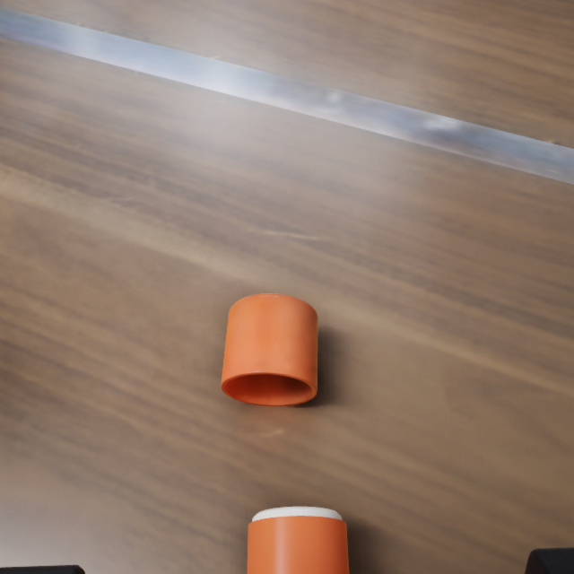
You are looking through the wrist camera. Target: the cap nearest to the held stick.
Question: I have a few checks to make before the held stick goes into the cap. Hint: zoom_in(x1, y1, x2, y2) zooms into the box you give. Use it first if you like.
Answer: zoom_in(160, 234, 500, 574)
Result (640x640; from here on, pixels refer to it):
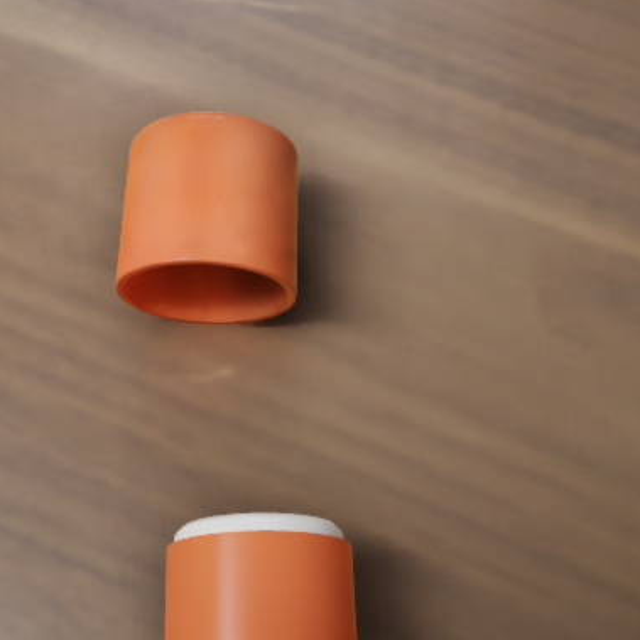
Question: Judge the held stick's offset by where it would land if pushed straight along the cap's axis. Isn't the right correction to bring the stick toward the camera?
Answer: No
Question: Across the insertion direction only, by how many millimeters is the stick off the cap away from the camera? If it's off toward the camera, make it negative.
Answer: -1 mm
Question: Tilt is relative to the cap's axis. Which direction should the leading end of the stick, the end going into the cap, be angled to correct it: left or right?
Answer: right
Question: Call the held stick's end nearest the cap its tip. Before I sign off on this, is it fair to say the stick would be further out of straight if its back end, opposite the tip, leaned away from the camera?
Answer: No
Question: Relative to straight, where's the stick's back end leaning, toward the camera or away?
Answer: It's leaning toward the camera.
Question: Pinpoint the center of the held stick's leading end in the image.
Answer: (258, 529)
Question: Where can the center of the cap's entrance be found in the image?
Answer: (205, 294)
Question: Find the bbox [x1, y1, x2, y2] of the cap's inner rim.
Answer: [123, 263, 288, 322]
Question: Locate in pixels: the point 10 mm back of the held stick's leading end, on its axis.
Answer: (260, 609)
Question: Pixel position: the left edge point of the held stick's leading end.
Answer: (174, 529)
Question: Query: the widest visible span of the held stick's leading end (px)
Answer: 168 px
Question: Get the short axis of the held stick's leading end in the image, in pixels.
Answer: 34 px
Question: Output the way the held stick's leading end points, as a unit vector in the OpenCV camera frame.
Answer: [-0.01, -0.85, 0.52]
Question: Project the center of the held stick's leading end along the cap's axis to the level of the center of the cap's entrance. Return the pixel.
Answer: (266, 295)
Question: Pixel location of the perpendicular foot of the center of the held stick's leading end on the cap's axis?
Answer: (191, 527)
